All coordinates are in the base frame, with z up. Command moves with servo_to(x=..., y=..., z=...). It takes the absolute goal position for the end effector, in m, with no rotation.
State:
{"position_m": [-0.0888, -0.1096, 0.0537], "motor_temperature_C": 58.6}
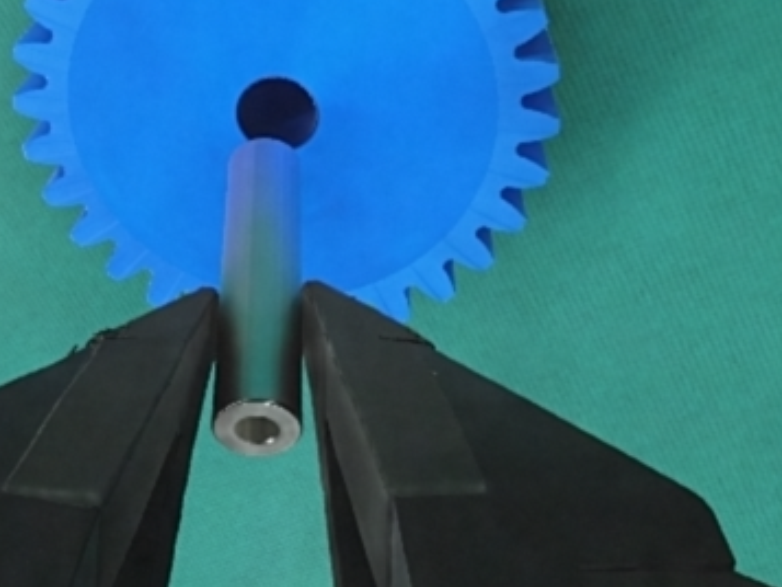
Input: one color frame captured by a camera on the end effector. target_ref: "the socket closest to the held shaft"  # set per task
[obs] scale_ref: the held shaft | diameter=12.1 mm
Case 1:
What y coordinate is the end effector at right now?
-0.1096
